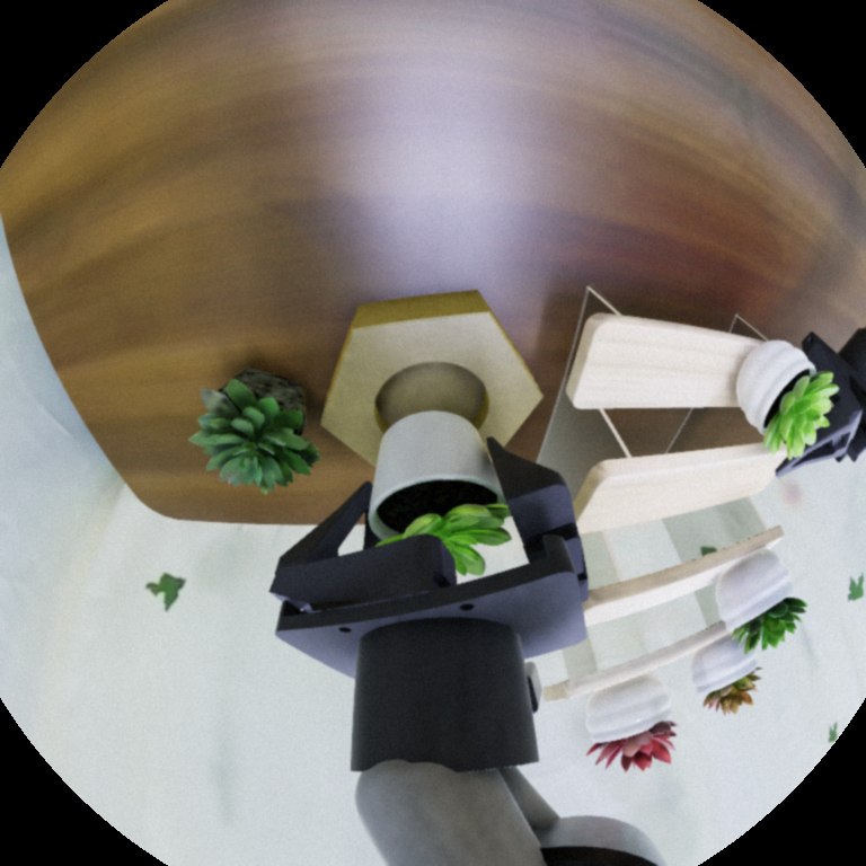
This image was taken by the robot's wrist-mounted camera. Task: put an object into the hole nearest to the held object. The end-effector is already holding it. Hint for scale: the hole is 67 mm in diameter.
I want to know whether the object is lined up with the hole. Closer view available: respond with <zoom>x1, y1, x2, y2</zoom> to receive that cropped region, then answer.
<zoom>250, 290, 550, 590</zoom>
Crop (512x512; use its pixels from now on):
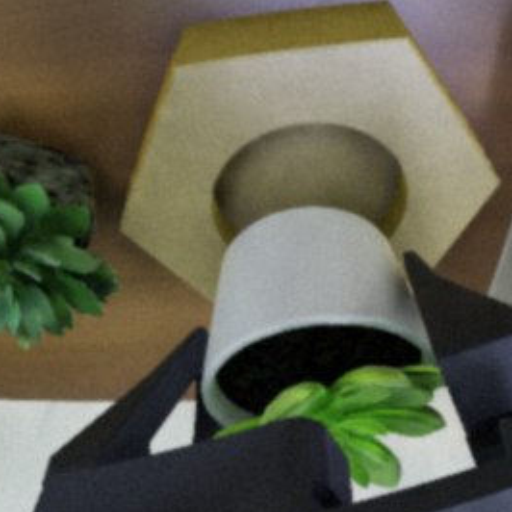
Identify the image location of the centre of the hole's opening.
(310,206)
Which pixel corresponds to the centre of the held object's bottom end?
(307,269)
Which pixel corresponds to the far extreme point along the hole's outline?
(318,273)
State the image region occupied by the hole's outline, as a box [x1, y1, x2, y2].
[211, 122, 407, 274]
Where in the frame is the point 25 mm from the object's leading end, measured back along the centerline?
(314,325)
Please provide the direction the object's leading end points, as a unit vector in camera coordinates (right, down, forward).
[-0.09, -0.69, 0.72]
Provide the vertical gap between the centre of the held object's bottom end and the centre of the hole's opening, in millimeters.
10.7
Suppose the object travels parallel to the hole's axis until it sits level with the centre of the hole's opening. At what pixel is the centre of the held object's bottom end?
(304,247)
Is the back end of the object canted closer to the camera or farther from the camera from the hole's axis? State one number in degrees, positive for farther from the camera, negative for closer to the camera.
0
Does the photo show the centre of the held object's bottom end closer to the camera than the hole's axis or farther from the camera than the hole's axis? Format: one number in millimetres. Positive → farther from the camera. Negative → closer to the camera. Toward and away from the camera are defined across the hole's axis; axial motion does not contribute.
19.1
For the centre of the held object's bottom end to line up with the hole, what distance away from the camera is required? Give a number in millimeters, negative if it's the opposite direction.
-19.1
